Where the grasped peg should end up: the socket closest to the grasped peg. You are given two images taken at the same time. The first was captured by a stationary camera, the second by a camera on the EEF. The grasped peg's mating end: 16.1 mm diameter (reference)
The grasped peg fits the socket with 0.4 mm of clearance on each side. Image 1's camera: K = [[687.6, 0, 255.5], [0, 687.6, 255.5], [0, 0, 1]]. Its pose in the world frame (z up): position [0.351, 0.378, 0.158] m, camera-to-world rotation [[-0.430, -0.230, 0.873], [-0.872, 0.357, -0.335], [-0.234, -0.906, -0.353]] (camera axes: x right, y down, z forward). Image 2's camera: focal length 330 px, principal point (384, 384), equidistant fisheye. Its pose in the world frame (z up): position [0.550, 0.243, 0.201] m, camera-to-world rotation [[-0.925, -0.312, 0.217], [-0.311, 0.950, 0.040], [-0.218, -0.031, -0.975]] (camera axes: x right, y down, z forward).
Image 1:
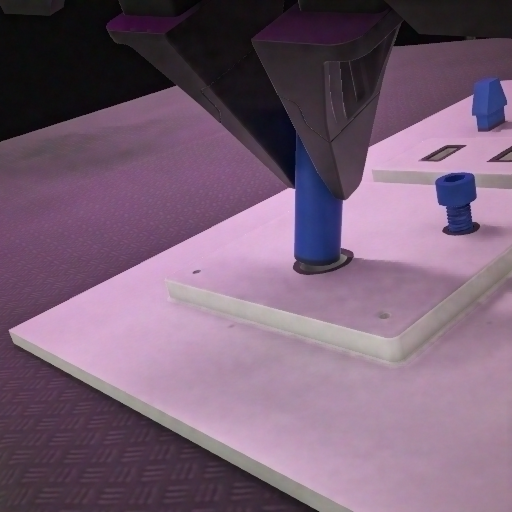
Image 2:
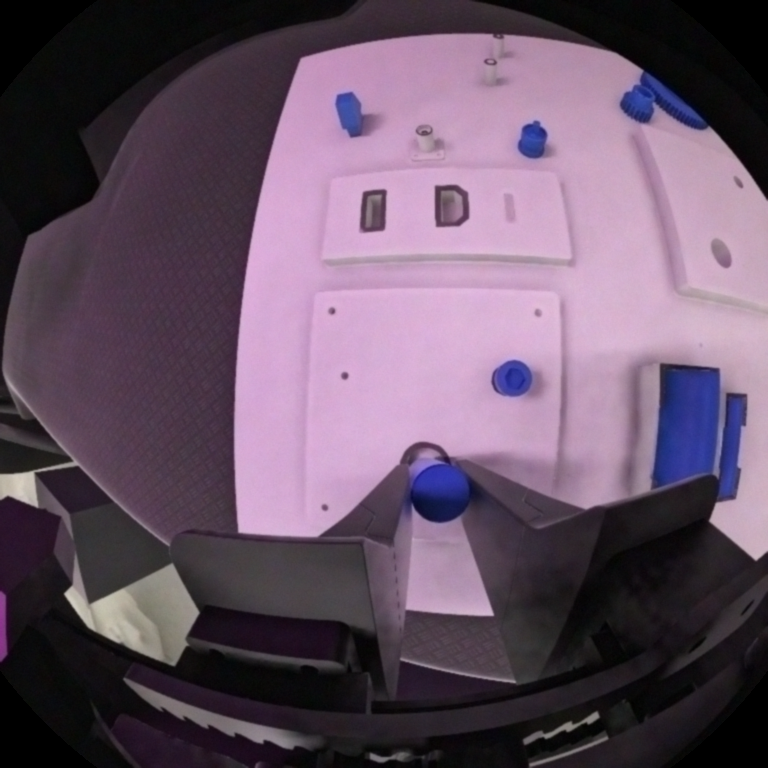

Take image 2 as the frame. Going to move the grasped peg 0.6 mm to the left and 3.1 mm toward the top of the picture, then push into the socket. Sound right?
No. Tilt the grasped peg's rear end 10 degrees to the left and 9 degrees toward the bottom of the picture, pivoting on its leading end. Then make that move, and push it straight in.
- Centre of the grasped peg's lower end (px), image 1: (317, 257)
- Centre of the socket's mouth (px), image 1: (323, 260)
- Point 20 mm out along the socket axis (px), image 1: (311, 208)
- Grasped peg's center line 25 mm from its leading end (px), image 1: (319, 188)
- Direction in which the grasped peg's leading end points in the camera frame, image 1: [0.01, 0.93, 0.37]
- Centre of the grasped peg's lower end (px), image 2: (426, 476)
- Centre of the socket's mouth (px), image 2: (425, 467)
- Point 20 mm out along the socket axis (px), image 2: (420, 480)
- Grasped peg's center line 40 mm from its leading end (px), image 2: (436, 489)
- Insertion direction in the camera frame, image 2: [0.22, 0.03, 0.98]
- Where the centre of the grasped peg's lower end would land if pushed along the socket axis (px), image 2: (426, 475)
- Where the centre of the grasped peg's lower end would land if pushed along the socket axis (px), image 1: (318, 264)
